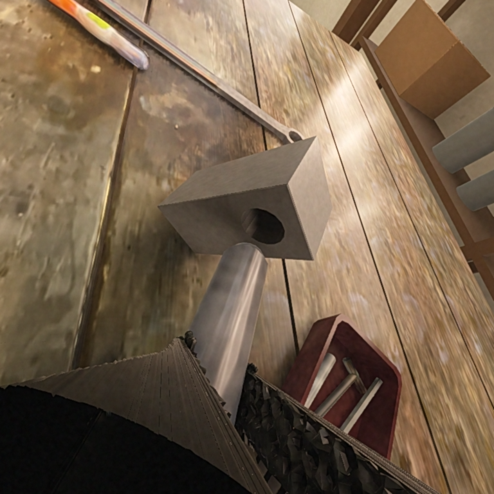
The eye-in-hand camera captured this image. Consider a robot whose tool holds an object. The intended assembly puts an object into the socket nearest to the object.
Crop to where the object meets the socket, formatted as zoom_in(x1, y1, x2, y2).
zoom_in(100, 90, 390, 380)
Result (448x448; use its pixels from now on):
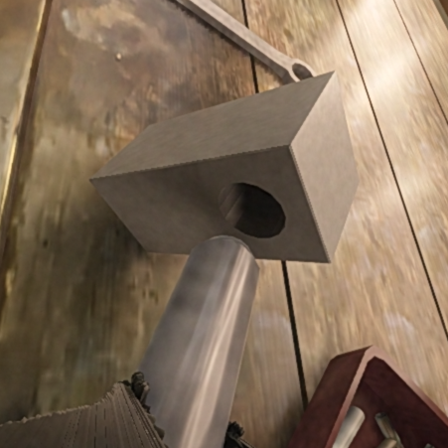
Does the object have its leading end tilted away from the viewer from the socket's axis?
Yes
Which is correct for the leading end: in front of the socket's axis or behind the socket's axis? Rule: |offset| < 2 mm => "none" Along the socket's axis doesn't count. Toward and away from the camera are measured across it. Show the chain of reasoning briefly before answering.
Leading end at (229, 251), socket at (250, 212)
Gap along the axis ≈ 12.7 mm
Pushed straight in, it lands at (244, 226)
Its miss has a component of 15.4 px away from the viewer
Scale that way ≈ 1.79 px/mm
Offset = 15.4 / 1.79 = 8.6 mm
Answer: Behind
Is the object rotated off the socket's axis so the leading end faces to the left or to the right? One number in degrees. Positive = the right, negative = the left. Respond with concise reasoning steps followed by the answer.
Leading end at (229, 251)
50 mm back along its center line: (180, 397)
If it were straight, that would be at (144, 392)
The difference has a component of 31.7 px to the right
At about 4.1 px/mm, that's 31.7 / 4.1 = 7.7 mm
Its back end leans asin(7.7 / 50) = 9° that way, so its leading end points to the left
Answer: -9
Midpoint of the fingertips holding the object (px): (161, 431)
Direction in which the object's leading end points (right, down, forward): [0.23, -0.66, 0.72]
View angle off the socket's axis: 50°
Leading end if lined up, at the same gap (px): (235, 238)
